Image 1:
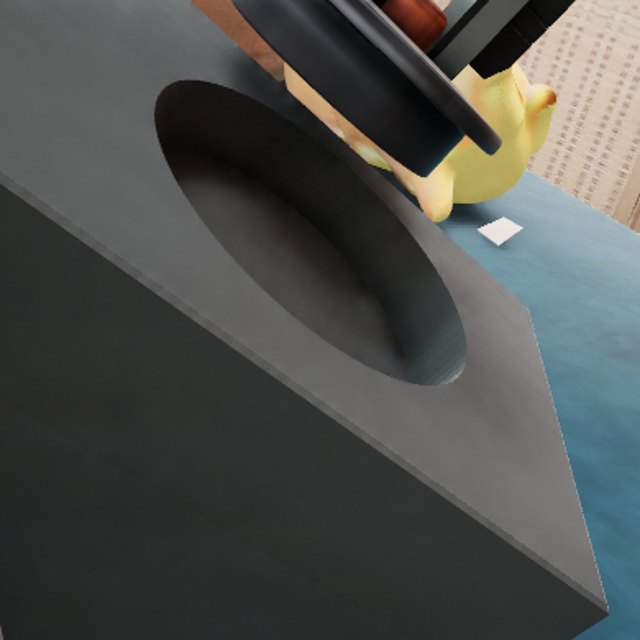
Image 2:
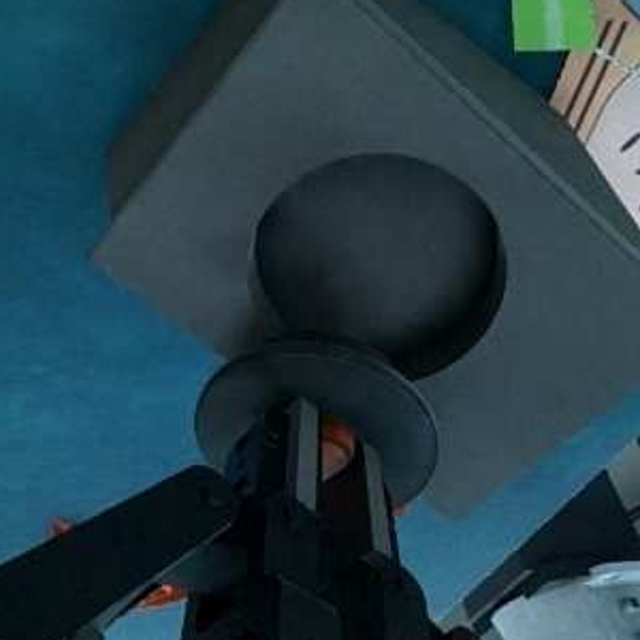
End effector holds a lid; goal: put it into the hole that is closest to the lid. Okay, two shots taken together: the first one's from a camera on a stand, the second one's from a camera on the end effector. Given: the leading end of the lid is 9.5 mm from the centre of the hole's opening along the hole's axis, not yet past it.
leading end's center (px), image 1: [333, 91]
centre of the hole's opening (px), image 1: [330, 228]
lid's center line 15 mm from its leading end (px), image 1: [385, 32]
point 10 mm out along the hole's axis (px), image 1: [370, 188]
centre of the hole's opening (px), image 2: [375, 279]
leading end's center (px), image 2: [321, 403]
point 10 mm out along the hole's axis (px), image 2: [375, 297]
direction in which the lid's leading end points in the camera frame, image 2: [0.17, -0.59, 0.79]
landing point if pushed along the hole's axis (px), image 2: [323, 383]
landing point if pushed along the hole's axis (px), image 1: [302, 125]
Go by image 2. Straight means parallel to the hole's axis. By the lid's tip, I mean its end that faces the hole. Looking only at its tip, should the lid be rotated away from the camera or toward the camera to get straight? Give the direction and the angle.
Away from the camera, 8°
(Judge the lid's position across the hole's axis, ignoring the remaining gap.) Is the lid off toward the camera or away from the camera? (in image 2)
away from the camera
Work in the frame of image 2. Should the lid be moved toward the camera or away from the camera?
toward the camera
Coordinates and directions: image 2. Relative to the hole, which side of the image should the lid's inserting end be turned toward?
Left
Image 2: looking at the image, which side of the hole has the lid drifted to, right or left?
left
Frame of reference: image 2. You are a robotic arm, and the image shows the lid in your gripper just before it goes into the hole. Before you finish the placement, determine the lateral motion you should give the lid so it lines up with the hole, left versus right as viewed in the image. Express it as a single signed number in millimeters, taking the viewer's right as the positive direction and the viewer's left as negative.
+12.7 mm
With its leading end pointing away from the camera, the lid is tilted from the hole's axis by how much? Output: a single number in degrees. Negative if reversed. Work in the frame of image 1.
-9
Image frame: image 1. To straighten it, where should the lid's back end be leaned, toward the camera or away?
It should be leaned toward the camera.
